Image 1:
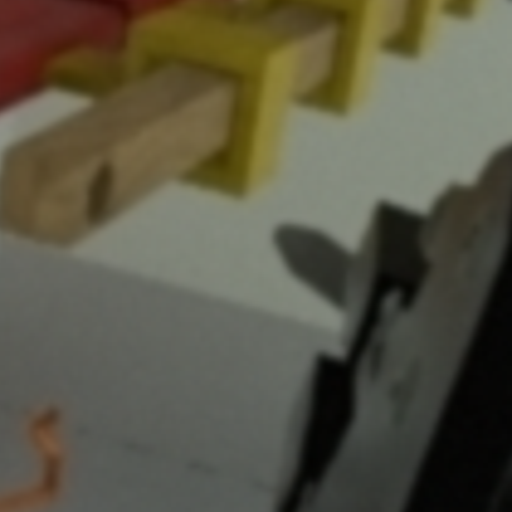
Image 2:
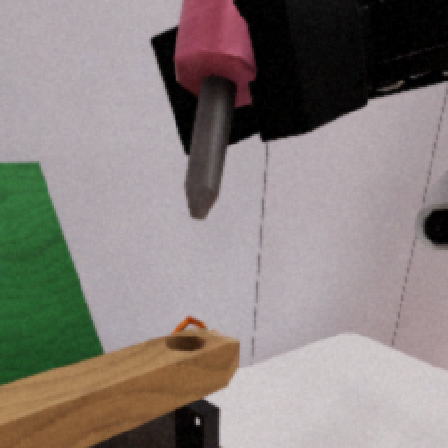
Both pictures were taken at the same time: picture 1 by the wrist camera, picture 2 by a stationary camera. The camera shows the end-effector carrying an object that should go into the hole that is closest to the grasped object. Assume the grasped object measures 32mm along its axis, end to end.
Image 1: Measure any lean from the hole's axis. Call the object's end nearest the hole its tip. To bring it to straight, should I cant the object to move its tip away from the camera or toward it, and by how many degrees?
Tip toward the camera, 18°

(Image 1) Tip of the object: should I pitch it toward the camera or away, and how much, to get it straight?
Toward, 18°

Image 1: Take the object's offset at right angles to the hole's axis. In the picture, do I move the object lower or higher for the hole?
Move it lower in the picture.

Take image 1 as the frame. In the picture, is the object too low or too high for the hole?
It's too high in the picture.

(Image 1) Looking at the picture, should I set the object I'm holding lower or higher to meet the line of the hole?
lower

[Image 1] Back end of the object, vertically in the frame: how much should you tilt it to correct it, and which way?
19°, up

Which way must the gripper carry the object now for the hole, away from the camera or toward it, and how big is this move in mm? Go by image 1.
Away from the camera, 1.8 mm.

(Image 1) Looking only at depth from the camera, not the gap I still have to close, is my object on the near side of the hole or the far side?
It's on the near side.
